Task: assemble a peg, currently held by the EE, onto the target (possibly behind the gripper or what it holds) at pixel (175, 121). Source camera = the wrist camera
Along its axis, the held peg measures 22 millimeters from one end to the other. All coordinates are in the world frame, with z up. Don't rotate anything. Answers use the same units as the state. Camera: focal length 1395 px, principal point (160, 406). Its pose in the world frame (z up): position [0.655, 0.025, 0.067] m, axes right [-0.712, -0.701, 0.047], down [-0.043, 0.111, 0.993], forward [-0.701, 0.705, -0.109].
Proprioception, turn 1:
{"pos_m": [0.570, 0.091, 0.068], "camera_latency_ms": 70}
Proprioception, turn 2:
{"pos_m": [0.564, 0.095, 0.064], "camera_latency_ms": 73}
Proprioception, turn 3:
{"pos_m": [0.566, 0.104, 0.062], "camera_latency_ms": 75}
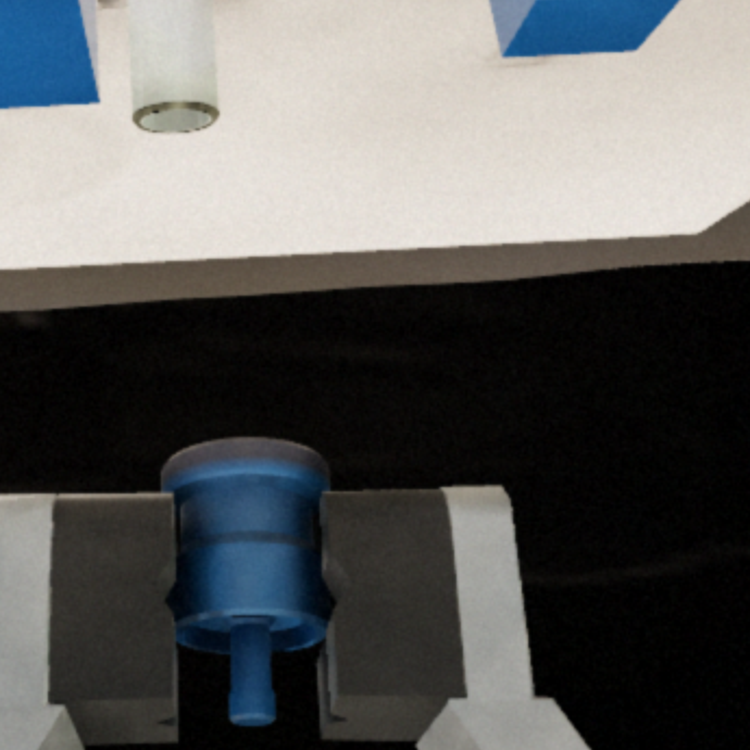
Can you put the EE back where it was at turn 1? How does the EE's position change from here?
[0.004, -0.013, 0.006]
